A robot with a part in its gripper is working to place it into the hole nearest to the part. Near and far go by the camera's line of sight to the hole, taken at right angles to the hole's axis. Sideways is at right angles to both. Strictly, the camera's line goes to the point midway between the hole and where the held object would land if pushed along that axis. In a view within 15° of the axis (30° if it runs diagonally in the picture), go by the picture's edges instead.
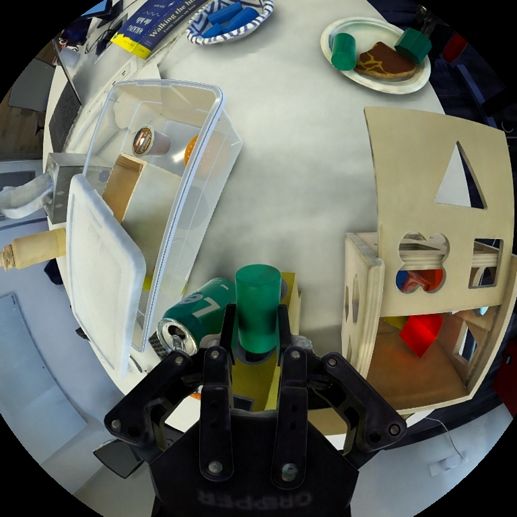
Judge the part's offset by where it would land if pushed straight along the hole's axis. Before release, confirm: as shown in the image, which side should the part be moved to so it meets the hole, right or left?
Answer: Left
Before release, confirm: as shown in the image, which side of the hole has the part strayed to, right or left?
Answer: Right
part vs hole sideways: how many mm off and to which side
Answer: 5.2 mm, right
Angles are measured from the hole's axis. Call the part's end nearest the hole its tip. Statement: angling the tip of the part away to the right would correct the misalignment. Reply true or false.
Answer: true
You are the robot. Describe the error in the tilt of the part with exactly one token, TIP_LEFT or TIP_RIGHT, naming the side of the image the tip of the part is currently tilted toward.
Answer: TIP_LEFT
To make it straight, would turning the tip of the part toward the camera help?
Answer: No
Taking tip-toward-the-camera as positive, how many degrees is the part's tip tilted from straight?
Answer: 14 degrees
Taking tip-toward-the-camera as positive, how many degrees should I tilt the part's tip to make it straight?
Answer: -14 degrees
